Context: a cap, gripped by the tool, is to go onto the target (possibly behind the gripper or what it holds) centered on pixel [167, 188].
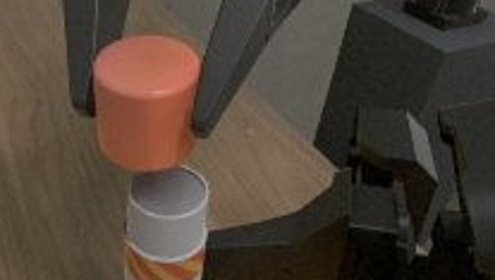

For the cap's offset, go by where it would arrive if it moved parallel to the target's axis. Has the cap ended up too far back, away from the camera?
Yes
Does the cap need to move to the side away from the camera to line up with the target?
No
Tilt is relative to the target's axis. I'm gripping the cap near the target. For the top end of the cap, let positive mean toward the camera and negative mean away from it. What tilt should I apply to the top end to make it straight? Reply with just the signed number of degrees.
-6
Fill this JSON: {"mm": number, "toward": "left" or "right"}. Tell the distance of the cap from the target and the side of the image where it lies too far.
{"mm": 6.3, "toward": "left"}
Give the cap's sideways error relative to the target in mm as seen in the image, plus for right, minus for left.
-6.3 mm
